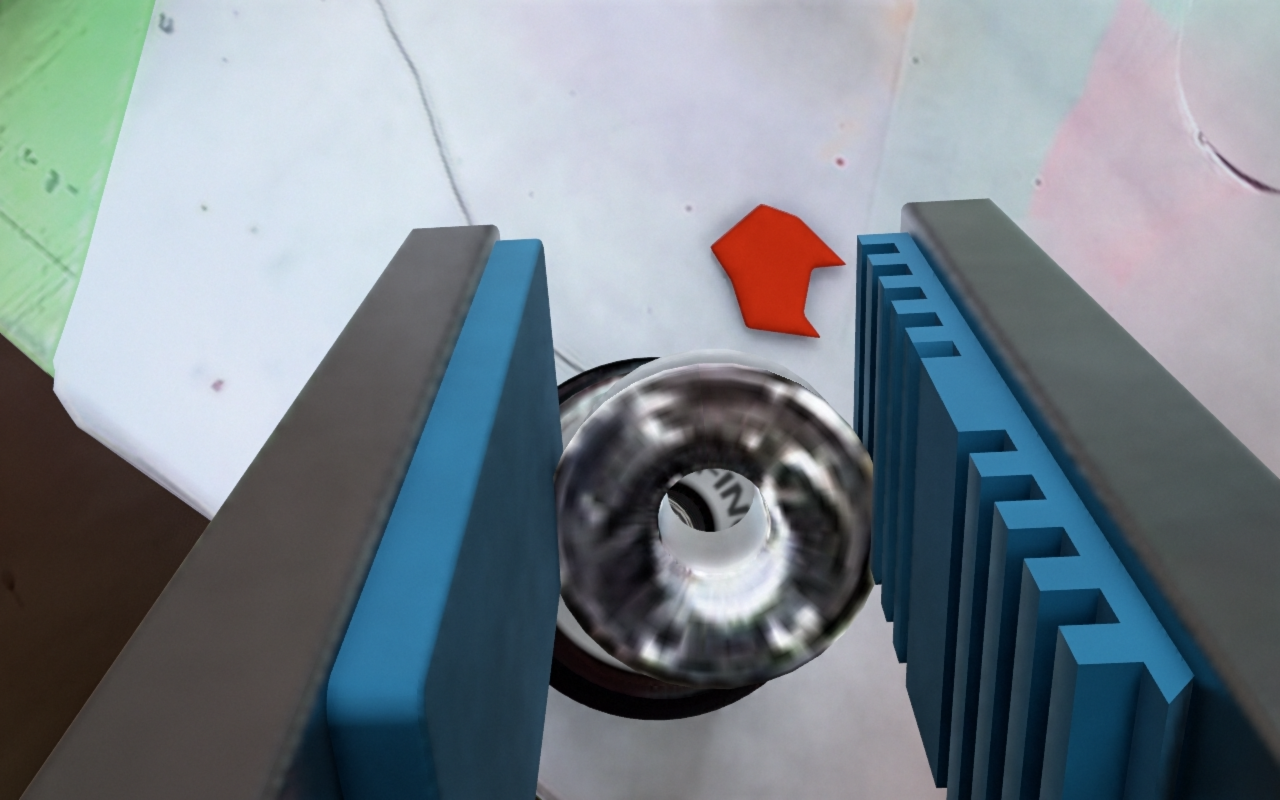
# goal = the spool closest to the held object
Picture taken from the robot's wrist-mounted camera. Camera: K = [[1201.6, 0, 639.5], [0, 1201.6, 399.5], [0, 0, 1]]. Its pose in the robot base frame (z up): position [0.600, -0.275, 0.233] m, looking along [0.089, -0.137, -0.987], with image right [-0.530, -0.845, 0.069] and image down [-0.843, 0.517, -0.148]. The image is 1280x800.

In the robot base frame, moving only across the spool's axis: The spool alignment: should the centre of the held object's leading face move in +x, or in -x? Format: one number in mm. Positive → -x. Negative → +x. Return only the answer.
1.1
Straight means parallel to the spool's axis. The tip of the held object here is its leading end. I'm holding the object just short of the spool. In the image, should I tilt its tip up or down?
Down
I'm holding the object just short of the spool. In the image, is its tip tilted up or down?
Up
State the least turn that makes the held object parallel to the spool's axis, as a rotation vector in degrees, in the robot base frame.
[16, 14, 0]
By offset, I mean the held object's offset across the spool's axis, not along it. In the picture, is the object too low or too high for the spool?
It's too high in the picture.
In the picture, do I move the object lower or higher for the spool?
Move it lower in the picture.
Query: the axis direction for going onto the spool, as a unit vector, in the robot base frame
[0.00, 0.00, -1.00]
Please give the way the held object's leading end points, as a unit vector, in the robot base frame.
[0.24, -0.27, -0.93]
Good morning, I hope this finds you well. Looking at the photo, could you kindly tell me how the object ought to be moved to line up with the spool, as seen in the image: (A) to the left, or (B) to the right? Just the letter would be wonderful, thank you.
A
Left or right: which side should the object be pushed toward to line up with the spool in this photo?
left
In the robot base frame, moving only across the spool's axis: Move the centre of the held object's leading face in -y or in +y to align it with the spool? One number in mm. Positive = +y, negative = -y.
1.5
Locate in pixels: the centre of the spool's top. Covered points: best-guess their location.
(664, 530)
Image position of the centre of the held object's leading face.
(710, 490)
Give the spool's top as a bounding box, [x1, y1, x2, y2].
[498, 368, 826, 697]
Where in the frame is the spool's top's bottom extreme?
(664, 700)
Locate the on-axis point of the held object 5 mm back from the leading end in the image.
(712, 510)
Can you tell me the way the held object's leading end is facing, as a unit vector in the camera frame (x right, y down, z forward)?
[0.03, -0.20, 0.98]
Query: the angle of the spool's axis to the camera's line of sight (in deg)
5.6°
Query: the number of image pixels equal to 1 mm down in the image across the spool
10.4
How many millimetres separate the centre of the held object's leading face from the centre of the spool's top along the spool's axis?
Can't tell exactly when looking along the axis: about 27 to 40 mm. A look from the side would help.
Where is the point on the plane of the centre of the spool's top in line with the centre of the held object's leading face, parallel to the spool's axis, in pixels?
(671, 512)
